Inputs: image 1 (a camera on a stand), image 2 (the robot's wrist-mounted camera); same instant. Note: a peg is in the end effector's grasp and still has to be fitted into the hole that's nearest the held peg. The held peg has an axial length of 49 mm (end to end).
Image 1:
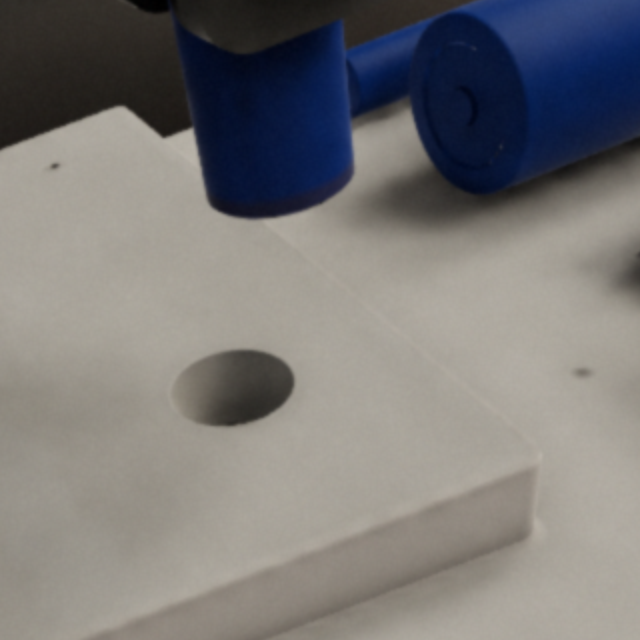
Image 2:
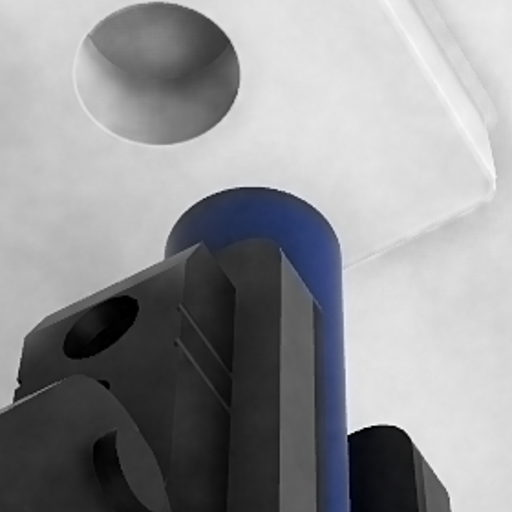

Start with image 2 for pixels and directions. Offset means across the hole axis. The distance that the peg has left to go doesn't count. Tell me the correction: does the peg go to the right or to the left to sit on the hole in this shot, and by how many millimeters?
To the left, 10 millimeters
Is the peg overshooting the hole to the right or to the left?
right
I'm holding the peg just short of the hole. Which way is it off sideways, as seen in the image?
Right.
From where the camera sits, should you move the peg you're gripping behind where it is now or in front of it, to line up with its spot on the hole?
In front
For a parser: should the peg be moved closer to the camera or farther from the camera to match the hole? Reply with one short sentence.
It should be moved closer to the camera.
